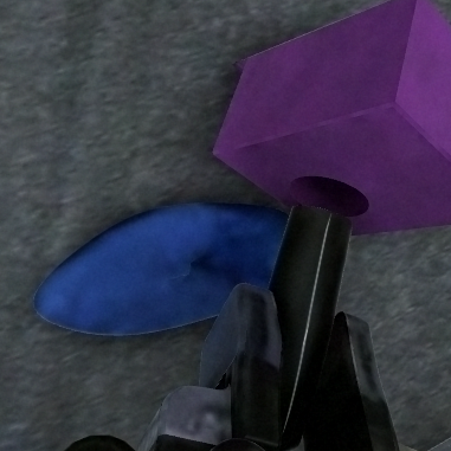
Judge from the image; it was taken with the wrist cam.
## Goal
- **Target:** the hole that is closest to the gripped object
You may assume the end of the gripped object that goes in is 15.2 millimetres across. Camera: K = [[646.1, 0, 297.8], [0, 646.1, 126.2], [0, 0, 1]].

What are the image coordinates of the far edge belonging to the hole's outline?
(324, 213)

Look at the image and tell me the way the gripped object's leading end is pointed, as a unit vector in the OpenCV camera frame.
[0.25, -0.91, 0.31]

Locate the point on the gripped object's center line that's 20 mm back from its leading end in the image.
(300, 303)

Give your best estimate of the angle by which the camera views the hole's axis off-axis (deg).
64

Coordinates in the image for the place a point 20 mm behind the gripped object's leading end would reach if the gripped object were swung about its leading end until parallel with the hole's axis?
(300, 299)

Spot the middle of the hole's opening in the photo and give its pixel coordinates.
(328, 197)

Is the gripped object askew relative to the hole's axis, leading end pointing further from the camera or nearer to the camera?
Nearer

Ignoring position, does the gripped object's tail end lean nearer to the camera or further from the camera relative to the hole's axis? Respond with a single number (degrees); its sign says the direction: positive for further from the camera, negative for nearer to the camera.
13

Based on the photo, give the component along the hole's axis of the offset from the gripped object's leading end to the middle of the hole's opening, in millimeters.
1.5

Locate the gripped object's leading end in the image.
(322, 215)

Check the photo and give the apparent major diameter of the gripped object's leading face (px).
64

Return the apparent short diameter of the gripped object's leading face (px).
13

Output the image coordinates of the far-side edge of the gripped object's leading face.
(321, 220)

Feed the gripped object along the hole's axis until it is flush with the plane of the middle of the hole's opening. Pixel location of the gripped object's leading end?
(324, 209)

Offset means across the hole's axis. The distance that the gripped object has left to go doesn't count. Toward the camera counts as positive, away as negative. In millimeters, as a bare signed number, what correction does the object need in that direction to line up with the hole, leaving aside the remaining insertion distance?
6.5

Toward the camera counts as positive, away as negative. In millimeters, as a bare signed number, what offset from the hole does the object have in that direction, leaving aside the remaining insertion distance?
-6.5
